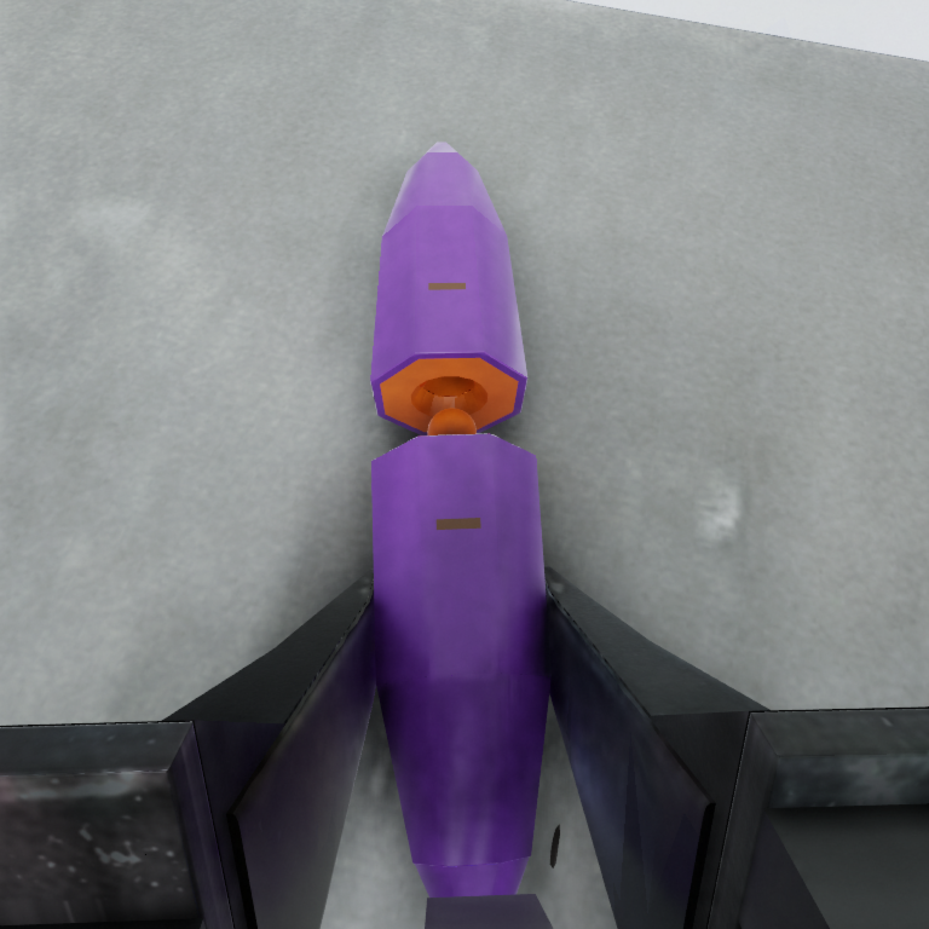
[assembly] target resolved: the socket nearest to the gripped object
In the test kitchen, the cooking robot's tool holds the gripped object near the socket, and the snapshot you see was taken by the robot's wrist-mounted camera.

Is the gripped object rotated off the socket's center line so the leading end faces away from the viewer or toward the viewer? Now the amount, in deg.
1° toward

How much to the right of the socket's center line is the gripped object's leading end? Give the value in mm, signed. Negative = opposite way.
+0.3
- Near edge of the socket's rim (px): (448, 376)

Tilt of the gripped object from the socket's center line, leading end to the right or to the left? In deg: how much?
1° left
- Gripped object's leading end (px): (451, 411)
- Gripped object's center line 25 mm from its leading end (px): (455, 514)
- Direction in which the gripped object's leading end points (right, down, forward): [-0.05, -0.90, 0.43]
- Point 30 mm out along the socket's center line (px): (453, 522)
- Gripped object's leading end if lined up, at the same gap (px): (449, 407)
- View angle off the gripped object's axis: 60°

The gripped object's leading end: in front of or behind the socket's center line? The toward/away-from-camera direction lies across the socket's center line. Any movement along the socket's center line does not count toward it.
Behind

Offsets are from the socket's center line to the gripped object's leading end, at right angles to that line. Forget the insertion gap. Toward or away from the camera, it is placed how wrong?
Too far away from the camera
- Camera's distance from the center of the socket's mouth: 14.0 cm
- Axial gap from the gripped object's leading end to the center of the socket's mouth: 2.5 mm
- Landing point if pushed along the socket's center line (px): (450, 402)
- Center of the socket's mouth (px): (449, 398)
